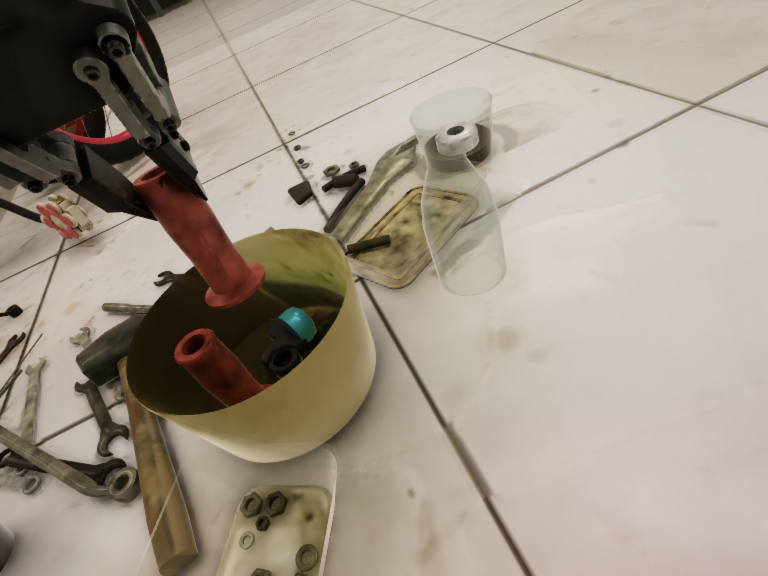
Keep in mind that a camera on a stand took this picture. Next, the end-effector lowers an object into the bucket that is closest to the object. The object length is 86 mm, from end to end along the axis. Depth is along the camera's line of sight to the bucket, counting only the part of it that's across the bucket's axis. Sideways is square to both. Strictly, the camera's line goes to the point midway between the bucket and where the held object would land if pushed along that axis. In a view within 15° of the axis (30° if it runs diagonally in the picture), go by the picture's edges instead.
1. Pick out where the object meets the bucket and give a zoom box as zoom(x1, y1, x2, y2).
zoom(40, 30, 490, 480)
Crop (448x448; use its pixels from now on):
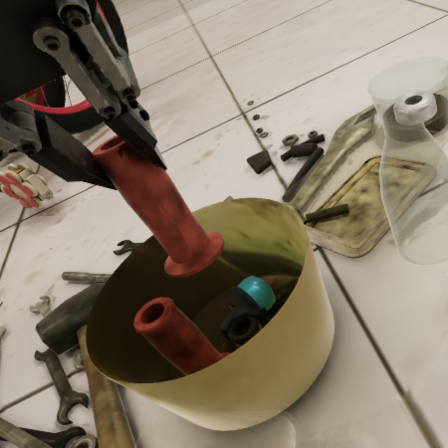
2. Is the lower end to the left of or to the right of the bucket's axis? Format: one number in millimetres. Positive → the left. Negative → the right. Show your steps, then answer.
Lower end at [196, 255], bucket at [196, 275]
Gap along the axis ≈ 13.7 mm
Pushed straight in, it lands at [206, 269]
Its miss has a component of 11.9 px to the right
Scale that way ≈ 1.5 px/mm
Offset = 11.9 / 1.5 = 7.9 mm
Final answer: -7.9
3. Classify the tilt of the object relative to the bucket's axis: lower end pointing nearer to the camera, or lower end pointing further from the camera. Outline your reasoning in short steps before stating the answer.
Lower end at [196, 255]
50 mm back along its center line: [152, 194]
If it were straight, that would be at [152, 198]
The difference has a component of 3.3 px further from the camera
At about 0.73 px/mm, that's 3.3 / 0.73 = 4.5 mm
Its tail end leans asin(4.5 / 50) = 5° that way, so its lower end points nearer to the camera
Final answer: nearer
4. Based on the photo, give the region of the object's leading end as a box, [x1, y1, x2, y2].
[167, 234, 224, 278]
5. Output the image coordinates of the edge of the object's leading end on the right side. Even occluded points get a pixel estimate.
[222, 237]
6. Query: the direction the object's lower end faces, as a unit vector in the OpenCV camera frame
[0.33, 0.73, 0.60]
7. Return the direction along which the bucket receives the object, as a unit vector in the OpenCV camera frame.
[0.30, 0.68, 0.67]
